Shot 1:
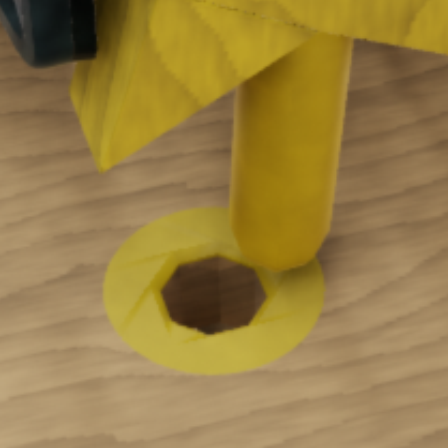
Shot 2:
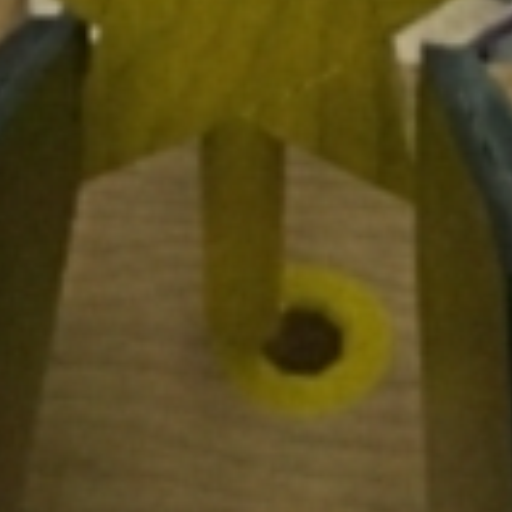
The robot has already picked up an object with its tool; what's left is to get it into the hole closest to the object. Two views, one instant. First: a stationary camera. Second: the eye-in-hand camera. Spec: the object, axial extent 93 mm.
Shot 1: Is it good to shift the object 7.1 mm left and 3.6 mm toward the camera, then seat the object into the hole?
Not yet. Tilt the object's top 3 deg left and 8 deg away from the camera, pivoting on its leading end. Then make that move, and slide it straight in.
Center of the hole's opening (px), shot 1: (213, 287)
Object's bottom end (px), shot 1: (277, 241)
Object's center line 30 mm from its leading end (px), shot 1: (293, 65)
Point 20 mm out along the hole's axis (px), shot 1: (207, 159)
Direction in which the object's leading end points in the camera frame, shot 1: [0.06, 0.59, 0.80]
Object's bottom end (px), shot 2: (243, 328)
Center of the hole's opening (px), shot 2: (302, 337)
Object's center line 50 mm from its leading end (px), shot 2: (243, 22)
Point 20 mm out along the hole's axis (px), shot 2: (307, 250)
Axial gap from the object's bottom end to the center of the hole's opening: 3.4 mm
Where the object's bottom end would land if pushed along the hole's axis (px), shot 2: (243, 342)
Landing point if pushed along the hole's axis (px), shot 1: (277, 261)
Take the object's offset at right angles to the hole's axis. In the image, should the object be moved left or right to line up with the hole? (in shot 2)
Right
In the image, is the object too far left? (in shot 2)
Yes
